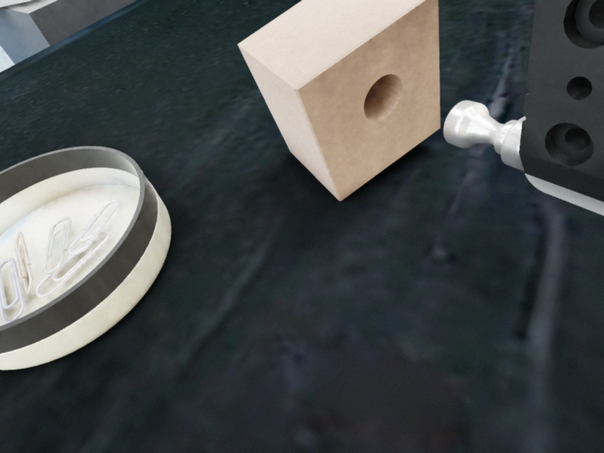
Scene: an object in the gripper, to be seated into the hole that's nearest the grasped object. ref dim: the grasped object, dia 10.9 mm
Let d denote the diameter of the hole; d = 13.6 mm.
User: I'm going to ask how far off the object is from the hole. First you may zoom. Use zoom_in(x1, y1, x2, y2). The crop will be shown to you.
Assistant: zoom_in(340, 0, 560, 220)
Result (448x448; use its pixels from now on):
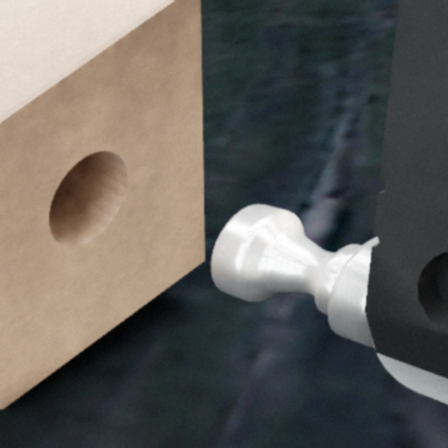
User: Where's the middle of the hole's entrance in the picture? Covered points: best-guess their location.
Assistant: (88, 201)
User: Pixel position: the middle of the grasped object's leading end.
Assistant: (242, 249)
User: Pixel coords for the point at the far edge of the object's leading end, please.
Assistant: (265, 262)
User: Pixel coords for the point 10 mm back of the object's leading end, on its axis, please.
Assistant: (312, 270)
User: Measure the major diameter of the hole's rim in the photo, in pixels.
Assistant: 106
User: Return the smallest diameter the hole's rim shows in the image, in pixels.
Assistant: 64
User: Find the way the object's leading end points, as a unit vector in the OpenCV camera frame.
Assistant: [-0.47, -0.46, 0.75]
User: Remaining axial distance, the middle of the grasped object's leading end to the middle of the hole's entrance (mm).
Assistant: 21.4 mm
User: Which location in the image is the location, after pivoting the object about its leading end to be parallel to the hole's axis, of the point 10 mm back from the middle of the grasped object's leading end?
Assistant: (308, 287)
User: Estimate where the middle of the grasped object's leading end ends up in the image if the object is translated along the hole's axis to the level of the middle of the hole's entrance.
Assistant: (126, 182)
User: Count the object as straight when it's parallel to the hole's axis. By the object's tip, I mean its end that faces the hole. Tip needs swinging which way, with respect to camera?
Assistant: Toward the camera.
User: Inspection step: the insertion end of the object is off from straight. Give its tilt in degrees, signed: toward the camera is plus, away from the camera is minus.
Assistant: -8.2°
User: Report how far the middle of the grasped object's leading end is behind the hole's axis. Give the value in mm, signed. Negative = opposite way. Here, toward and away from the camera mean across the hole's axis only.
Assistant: 4.9
